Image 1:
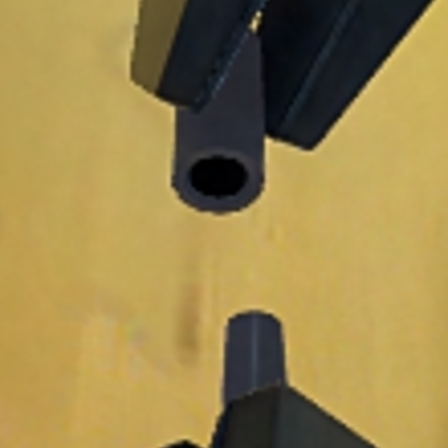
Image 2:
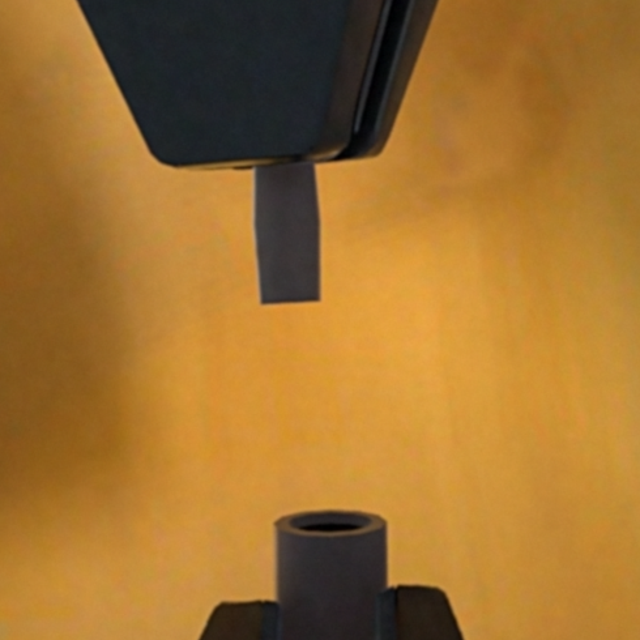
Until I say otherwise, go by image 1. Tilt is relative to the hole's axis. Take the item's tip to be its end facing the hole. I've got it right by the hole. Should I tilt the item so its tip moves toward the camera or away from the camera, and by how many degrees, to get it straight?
Tip away from the camera, 5°

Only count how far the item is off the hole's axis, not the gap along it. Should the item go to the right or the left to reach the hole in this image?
The left
